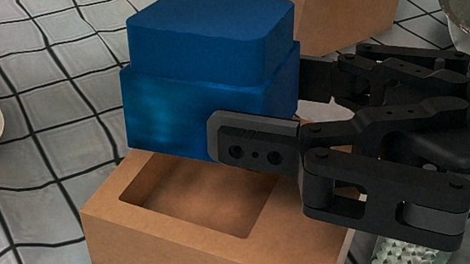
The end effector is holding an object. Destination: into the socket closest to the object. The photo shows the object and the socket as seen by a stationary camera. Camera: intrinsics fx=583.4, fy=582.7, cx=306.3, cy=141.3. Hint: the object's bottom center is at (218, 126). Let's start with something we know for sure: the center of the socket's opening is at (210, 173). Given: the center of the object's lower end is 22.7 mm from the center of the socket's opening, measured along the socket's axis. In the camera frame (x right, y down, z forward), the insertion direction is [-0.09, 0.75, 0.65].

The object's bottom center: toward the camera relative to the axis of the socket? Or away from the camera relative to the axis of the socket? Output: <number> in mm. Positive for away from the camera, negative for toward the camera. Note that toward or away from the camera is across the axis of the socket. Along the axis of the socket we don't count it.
9.2
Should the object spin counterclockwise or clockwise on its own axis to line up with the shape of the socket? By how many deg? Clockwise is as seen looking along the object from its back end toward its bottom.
3.5 degrees clockwise
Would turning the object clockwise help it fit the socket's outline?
Yes.
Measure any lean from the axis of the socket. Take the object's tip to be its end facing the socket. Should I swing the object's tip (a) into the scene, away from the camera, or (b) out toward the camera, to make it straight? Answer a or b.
a
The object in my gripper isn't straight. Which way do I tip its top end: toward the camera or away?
Toward the camera.
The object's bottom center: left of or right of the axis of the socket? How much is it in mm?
4.6 mm right
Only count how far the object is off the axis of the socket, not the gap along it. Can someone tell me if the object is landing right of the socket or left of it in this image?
It's landing right of it.
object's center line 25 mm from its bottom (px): (217, 78)
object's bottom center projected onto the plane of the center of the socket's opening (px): (219, 160)
